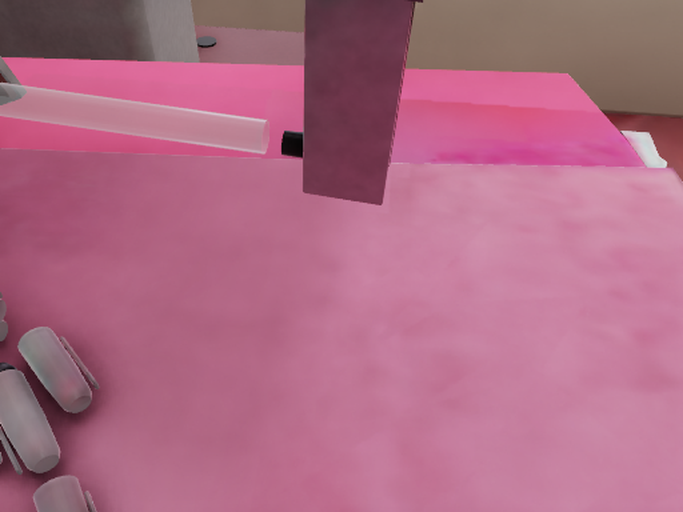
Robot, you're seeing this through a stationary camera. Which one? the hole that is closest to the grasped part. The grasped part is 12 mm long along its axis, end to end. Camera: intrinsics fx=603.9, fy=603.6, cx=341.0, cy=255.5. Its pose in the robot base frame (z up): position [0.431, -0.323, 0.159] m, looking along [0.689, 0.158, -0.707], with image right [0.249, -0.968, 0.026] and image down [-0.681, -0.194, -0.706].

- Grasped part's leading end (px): (283, 142)
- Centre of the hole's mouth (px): (265, 137)
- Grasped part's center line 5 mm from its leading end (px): (301, 145)
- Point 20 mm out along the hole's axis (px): (336, 147)
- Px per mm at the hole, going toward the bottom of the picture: 3.6
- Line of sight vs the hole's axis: 77°
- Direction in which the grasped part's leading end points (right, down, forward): [-0.99, -0.14, 0.07]
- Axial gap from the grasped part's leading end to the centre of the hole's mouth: 5.0 mm
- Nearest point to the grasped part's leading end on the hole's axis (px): (283, 139)
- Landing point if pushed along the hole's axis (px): (266, 140)
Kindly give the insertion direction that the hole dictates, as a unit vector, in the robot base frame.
[-0.09, 1.00, 0.03]
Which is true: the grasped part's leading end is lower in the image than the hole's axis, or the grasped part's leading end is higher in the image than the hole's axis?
Lower
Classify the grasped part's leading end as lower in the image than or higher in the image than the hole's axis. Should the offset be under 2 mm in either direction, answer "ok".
ok
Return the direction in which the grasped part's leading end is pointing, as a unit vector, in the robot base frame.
[-0.10, 0.99, 0.02]
